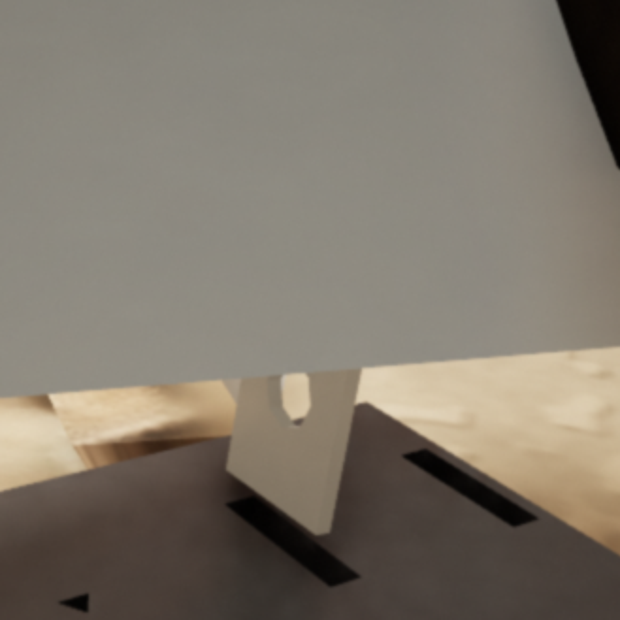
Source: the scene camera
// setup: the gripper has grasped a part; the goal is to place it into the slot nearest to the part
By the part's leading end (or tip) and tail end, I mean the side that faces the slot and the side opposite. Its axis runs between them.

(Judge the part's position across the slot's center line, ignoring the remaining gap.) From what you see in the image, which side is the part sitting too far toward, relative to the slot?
The left
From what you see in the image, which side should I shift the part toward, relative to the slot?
The right
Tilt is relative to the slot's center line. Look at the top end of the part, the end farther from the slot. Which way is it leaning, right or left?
Right
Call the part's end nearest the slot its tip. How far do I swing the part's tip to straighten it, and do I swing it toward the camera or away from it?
5.6°, away from the camera
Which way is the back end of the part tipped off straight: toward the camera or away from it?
The back end is tipped away from the camera.
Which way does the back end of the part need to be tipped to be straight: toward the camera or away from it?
The back end needs to be tipped toward the camera.
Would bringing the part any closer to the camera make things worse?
No
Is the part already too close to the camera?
No
